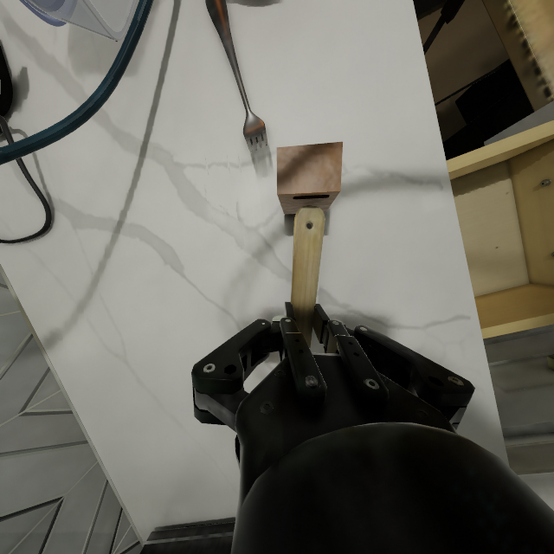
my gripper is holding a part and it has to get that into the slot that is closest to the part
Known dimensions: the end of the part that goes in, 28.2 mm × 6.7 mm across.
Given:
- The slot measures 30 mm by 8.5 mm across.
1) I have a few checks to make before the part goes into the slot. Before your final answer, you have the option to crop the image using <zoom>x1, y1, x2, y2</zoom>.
<zoom>230, 170, 390, 330</zoom>
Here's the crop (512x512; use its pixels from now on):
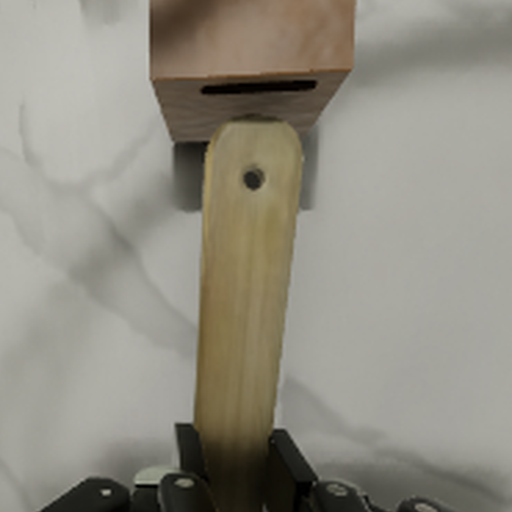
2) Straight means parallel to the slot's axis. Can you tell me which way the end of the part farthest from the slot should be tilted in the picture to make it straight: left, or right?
Right
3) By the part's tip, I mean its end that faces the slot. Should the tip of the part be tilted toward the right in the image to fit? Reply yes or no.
no
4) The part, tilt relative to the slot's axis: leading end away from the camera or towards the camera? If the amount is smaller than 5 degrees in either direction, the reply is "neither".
neither
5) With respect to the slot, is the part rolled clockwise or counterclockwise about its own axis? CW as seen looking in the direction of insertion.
Clockwise
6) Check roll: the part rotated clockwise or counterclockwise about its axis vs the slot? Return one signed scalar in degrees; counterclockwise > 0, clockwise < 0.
-8
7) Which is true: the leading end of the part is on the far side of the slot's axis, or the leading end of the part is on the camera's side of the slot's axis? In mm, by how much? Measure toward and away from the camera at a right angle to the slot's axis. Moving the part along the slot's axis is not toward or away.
12.0 mm to the far side
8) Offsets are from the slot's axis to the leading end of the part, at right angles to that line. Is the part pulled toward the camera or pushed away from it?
pushed
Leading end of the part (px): (257, 115)
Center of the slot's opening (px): (257, 87)
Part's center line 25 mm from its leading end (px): (249, 205)
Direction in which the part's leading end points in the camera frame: [0.06, -0.99, -0.16]
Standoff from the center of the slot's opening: 3.9 mm
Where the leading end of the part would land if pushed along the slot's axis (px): (257, 101)
